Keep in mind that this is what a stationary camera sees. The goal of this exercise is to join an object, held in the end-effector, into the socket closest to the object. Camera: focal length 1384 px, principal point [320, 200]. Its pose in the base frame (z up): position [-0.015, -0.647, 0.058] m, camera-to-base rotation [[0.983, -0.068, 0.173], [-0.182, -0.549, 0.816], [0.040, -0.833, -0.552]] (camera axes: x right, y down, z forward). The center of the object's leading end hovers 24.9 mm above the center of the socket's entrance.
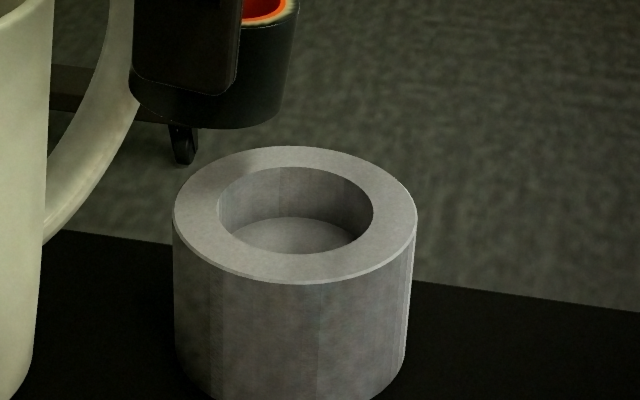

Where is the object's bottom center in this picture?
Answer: [205, 91]

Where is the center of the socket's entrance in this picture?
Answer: [295, 208]

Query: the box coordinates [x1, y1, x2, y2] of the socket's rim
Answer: [216, 166, 373, 254]

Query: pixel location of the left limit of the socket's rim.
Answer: [216, 207]

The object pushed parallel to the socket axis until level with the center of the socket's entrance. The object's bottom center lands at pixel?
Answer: [206, 181]

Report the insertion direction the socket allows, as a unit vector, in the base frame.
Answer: [0.00, 0.00, -1.00]

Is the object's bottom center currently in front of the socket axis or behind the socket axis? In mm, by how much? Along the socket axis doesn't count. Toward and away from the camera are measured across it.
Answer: Behind, 11.1 mm

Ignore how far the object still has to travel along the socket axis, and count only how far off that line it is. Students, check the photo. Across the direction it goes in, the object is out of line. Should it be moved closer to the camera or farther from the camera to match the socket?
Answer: Closer

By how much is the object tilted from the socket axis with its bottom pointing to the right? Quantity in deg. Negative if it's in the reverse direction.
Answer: -8

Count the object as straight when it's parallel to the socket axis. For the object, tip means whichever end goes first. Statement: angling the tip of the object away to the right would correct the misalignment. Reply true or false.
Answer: true

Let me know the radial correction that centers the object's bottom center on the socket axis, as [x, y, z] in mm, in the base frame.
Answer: [19.4, -14.1, 0.0]

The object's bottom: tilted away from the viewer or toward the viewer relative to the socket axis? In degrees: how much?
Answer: Toward, 2°

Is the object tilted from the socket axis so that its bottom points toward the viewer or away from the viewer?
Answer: Toward

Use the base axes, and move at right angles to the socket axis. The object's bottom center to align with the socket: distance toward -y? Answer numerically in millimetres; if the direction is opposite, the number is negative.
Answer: 14.1

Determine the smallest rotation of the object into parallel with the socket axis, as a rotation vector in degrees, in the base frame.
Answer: [1, -8, 0]

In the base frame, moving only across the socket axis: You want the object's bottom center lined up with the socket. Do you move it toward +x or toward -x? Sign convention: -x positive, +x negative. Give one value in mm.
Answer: -19.4
